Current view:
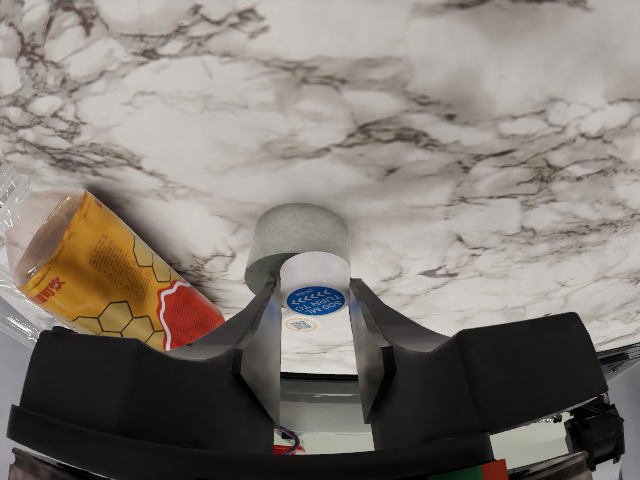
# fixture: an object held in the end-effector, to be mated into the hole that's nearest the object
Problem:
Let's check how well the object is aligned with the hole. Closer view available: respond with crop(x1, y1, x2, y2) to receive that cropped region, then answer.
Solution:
crop(220, 150, 440, 370)
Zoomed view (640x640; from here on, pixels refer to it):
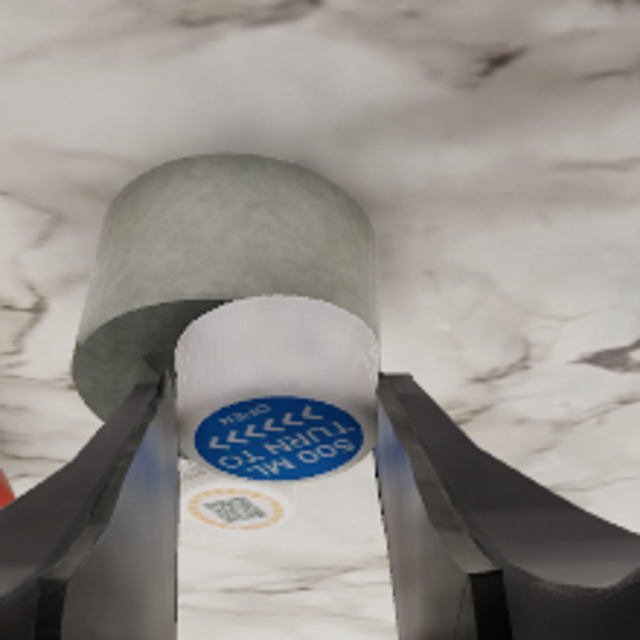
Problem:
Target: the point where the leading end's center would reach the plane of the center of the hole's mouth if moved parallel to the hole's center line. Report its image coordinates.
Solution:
[277, 345]
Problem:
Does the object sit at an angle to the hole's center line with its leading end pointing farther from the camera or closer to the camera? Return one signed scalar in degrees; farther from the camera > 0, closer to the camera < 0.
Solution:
1
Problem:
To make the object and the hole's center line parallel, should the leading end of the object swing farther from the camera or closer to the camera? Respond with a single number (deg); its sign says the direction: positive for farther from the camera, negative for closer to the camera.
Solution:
-1
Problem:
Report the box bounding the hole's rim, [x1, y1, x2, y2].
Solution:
[129, 337, 320, 441]
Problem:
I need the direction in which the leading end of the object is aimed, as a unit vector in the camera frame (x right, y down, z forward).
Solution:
[-0.03, -0.76, 0.65]
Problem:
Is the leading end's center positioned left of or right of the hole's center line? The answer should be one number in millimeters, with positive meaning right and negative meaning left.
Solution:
8
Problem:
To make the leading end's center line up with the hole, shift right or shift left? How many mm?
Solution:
8 mm left
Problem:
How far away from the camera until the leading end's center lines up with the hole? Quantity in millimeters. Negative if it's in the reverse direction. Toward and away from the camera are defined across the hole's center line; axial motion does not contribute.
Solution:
15
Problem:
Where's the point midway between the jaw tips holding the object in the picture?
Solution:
[275, 366]
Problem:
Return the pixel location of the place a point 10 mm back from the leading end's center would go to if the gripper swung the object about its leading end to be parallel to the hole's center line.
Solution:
[273, 413]
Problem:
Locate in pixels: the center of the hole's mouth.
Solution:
[224, 393]
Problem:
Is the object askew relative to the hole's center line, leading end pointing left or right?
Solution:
left
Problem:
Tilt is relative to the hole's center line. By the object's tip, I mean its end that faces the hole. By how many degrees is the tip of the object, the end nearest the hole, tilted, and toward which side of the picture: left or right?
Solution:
4° to the left
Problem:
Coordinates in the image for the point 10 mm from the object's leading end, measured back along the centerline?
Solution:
[278, 412]
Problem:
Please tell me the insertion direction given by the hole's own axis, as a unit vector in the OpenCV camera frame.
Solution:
[0.04, -0.76, 0.65]
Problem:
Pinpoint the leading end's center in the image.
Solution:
[277, 357]
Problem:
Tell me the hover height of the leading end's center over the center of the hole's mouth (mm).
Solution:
2
